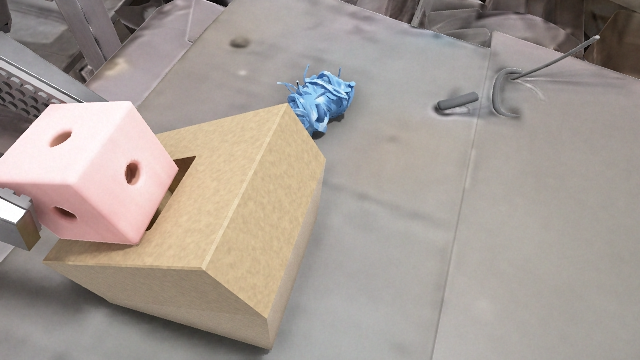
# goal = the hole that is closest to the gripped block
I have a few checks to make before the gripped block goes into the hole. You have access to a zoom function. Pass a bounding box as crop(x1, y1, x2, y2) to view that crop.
crop(10, 110, 250, 350)
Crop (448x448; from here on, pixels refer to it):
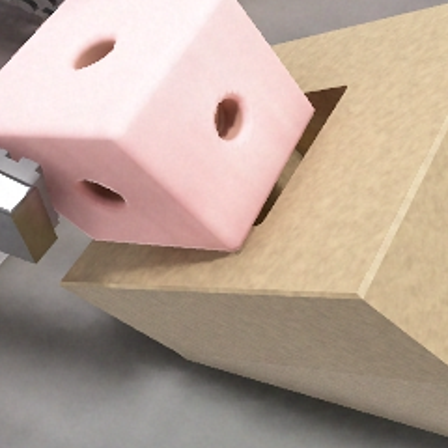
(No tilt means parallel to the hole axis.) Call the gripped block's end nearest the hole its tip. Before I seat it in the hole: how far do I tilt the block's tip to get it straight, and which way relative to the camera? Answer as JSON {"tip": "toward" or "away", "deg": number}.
{"tip": "toward", "deg": 15}
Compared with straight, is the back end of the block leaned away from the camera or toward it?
Toward the camera
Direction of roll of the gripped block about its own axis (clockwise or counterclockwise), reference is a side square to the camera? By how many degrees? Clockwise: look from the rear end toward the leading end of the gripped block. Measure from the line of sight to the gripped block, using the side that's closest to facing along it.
31 degrees counterclockwise
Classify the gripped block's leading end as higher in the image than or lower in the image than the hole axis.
lower
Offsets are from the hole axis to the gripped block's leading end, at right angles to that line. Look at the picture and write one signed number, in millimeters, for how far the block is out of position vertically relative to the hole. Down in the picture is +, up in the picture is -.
+6.7 mm
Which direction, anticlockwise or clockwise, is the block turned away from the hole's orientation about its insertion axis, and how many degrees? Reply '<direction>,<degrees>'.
anticlockwise,5
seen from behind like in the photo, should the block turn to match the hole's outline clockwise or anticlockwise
clockwise
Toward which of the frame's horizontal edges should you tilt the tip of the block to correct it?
Toward the top edge
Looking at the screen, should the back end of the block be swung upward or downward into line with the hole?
downward
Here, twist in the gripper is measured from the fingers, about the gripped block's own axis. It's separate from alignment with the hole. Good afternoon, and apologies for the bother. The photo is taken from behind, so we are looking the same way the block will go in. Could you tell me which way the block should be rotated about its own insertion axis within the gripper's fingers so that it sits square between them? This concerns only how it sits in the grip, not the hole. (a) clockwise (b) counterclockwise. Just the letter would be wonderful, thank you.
a
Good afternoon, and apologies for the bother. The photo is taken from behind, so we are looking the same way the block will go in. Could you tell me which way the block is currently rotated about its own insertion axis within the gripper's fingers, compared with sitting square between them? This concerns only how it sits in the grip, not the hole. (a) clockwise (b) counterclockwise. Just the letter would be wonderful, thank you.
b
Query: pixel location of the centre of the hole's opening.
(253, 156)
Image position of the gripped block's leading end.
(210, 173)
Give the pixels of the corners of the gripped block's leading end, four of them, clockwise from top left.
(185, 107), (319, 110), (240, 254), (93, 242)
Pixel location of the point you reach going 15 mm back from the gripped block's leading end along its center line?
(155, 116)
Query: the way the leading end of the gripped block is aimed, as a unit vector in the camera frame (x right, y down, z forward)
[0.21, 0.64, 0.74]
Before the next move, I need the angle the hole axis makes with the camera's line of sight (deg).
66
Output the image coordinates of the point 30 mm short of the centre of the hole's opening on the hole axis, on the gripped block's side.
(111, 37)
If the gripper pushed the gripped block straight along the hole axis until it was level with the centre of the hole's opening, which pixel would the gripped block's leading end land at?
(229, 188)
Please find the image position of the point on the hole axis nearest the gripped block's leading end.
(235, 141)
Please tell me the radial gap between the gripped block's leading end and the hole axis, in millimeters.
7.0
